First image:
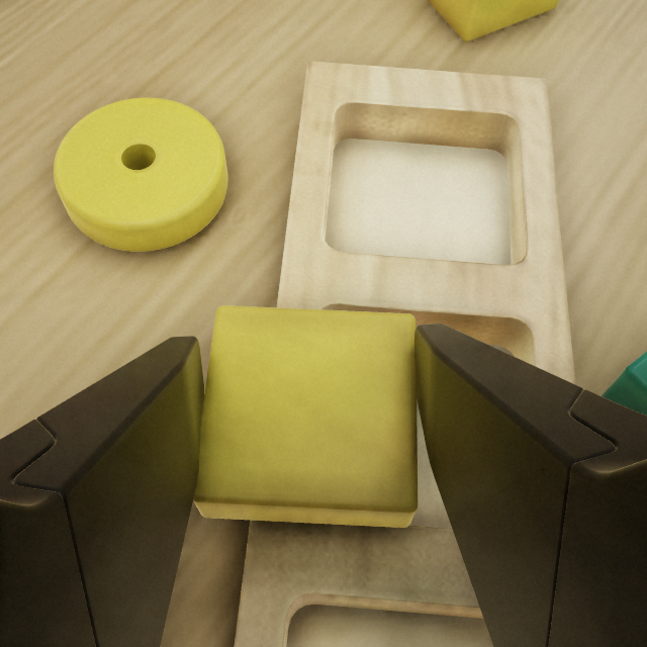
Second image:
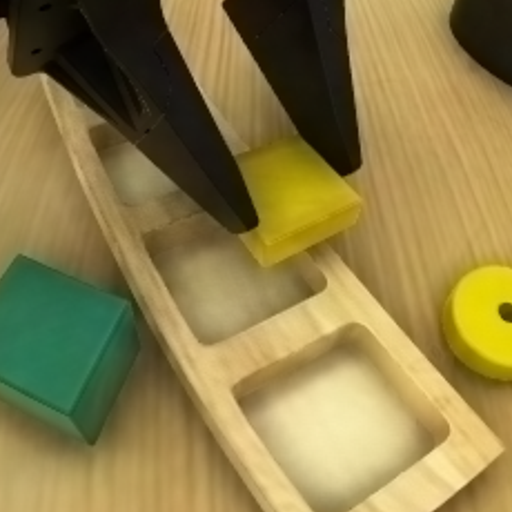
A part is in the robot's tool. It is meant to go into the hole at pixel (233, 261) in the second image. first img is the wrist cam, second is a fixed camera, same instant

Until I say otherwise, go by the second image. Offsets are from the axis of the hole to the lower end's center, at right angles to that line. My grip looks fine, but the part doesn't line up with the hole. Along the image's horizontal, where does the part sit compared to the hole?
To the right of it.
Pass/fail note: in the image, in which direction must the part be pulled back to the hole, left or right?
Left
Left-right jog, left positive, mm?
11 mm
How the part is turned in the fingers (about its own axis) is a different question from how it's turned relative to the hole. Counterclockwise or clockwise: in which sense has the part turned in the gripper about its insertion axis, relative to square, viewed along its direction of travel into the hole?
Clockwise
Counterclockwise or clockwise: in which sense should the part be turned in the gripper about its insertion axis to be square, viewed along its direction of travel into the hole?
Counterclockwise
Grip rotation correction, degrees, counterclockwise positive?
+6°
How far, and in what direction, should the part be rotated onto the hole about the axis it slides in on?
2 degrees clockwise
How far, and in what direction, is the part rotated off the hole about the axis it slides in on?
2 degrees counterclockwise
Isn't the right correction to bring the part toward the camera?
Yes
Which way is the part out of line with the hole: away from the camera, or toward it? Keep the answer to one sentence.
It is out of line away from the camera.
